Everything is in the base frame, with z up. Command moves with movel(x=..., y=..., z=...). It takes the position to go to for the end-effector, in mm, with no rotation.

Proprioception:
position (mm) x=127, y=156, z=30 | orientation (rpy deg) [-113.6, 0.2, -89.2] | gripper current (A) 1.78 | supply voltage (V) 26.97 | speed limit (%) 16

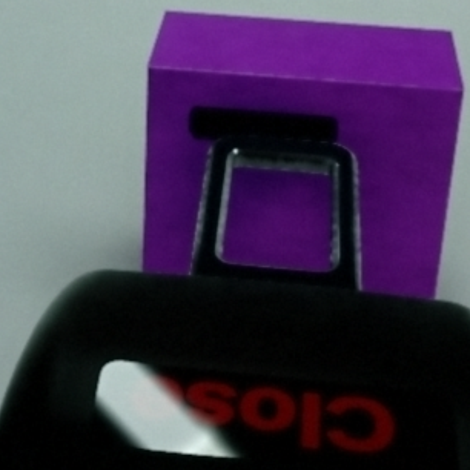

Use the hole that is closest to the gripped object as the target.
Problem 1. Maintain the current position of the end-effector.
movel(x=127, y=156, z=30)
